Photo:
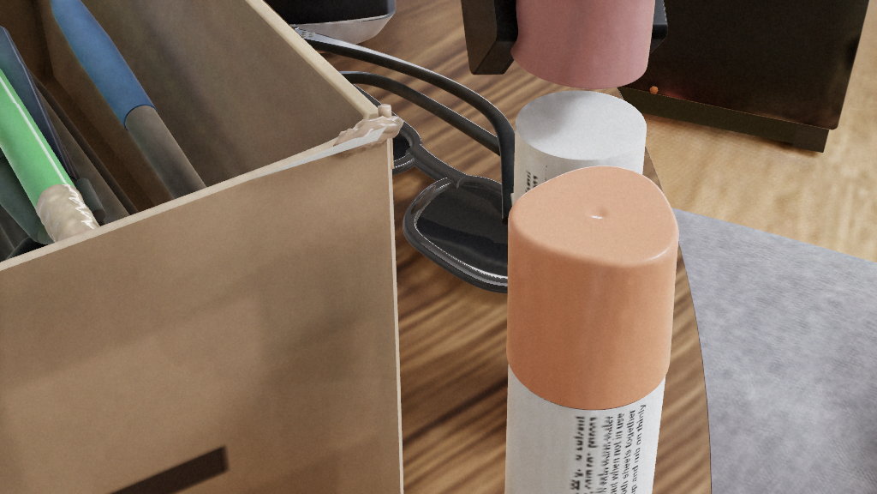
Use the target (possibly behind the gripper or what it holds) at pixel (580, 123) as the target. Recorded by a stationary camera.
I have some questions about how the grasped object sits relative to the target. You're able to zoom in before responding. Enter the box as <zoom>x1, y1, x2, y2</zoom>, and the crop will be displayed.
<zoom>420, 0, 670, 250</zoom>
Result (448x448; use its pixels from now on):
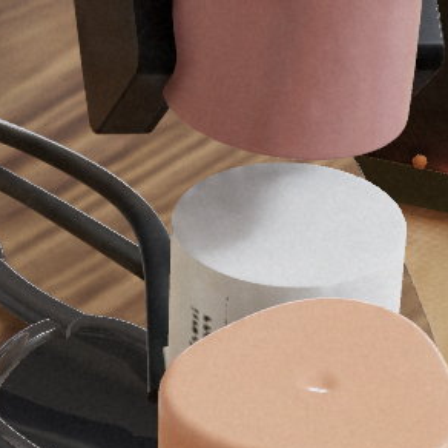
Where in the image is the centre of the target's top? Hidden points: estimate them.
[288, 221]
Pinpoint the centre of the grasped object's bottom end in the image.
[284, 101]
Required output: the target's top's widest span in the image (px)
236
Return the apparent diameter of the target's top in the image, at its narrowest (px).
125
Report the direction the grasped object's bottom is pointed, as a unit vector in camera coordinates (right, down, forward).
[-0.08, 0.82, 0.57]
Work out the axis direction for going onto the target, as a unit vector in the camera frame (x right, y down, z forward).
[0.01, 0.80, 0.60]
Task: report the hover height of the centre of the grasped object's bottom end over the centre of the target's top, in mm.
14.3
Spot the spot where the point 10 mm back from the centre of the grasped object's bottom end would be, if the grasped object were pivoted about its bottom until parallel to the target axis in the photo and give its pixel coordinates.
[288, 20]
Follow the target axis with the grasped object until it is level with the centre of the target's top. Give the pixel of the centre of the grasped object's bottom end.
[278, 210]
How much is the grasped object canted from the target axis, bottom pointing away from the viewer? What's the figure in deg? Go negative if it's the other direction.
-2
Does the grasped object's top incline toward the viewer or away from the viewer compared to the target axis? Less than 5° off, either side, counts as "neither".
neither
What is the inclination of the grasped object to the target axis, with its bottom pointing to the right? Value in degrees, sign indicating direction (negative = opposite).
-5
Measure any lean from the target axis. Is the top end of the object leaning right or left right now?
Right
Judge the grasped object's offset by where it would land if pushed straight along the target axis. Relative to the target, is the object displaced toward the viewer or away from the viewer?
Away from the viewer
